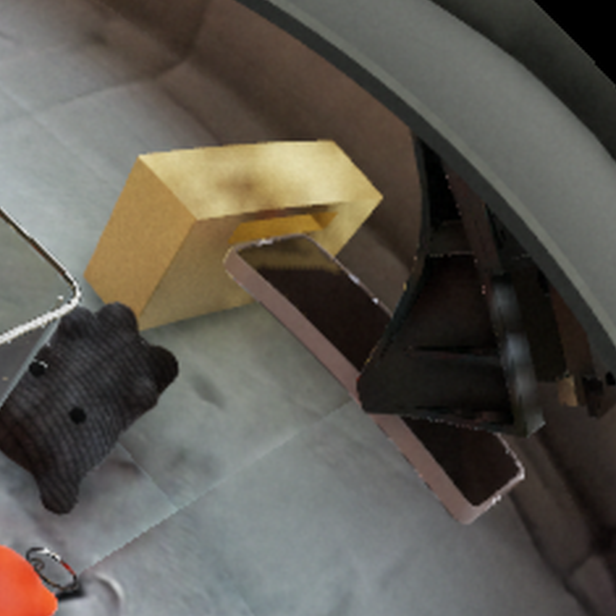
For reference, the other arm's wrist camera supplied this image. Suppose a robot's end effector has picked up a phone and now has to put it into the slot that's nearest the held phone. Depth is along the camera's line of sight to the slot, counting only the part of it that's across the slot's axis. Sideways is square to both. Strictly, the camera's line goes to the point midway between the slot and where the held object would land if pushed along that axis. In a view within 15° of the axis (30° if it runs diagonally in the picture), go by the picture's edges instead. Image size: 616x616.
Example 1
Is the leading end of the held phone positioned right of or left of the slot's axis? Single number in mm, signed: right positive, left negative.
-15.2

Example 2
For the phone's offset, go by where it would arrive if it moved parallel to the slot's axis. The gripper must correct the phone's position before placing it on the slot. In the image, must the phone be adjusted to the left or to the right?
To the right

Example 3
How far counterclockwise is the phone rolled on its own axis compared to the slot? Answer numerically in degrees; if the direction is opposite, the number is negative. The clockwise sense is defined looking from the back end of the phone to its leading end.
-6

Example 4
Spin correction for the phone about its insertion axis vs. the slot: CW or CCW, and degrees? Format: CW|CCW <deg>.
CCW 6

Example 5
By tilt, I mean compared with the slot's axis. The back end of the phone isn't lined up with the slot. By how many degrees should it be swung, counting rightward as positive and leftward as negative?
-11°

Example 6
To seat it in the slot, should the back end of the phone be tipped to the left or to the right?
left
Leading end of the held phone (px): (261, 245)
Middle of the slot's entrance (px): (285, 226)
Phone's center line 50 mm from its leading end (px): (348, 327)
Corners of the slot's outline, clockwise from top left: (239, 223), (339, 211), (325, 229), (226, 244)
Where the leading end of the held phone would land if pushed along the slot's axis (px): (255, 238)
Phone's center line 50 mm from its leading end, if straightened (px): (333, 339)
